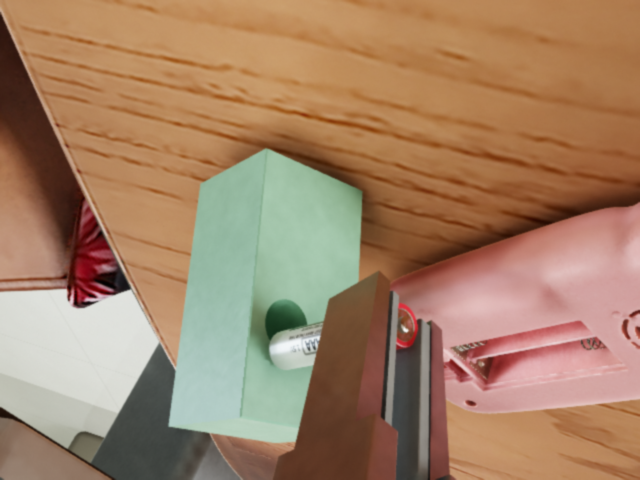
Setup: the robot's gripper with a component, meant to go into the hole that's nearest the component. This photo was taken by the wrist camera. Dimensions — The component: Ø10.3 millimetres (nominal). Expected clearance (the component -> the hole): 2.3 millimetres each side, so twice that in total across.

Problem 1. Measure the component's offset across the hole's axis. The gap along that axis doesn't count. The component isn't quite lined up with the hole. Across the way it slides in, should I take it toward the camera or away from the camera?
away
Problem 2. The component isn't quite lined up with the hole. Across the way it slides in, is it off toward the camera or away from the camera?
toward
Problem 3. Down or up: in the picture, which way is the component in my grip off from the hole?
down
